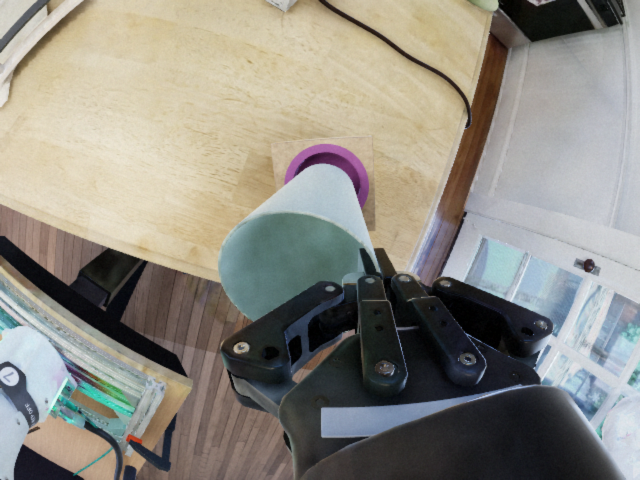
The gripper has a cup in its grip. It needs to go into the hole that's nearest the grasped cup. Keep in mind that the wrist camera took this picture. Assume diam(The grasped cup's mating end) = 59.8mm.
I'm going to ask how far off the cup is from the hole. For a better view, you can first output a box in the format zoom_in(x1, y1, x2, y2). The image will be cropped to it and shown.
zoom_in(220, 120, 440, 340)
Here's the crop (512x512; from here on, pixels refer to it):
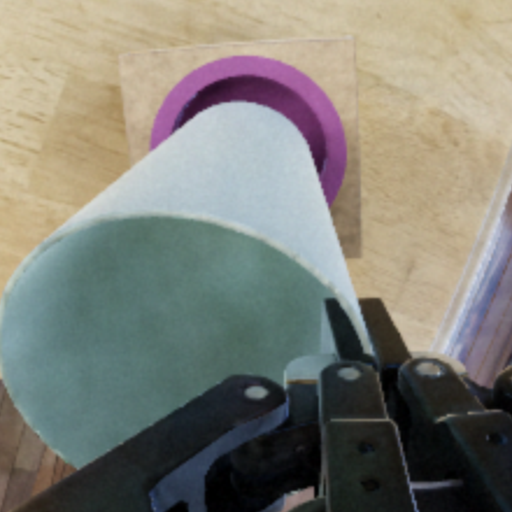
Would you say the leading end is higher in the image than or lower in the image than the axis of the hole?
Lower
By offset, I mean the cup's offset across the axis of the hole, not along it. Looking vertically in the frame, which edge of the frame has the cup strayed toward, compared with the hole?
The bottom edge
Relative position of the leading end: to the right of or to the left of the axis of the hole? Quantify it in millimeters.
Left, 1.0 mm
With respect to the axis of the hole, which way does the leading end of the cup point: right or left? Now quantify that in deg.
Right, 1 degree
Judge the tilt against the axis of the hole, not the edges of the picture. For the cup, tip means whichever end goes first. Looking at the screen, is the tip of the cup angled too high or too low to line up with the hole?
Too high
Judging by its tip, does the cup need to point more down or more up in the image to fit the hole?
down
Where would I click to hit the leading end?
[241, 168]
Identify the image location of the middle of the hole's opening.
[246, 154]
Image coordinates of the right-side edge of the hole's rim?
[326, 157]
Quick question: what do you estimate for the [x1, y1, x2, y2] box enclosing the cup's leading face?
[172, 100, 313, 231]
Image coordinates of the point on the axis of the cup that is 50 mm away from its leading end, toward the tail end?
[224, 227]
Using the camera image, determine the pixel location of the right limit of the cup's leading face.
[313, 171]
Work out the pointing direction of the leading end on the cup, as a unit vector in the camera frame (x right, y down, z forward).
[0.13, -0.53, 0.84]
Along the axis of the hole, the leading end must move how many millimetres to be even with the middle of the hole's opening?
Unclear from nearly end-on: probably 0 to 16 mm. A side view would help.
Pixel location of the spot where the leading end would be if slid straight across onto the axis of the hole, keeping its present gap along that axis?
[244, 159]
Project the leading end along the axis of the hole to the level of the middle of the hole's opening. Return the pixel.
[244, 163]
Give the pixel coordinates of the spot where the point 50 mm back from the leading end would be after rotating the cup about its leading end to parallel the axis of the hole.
[225, 203]
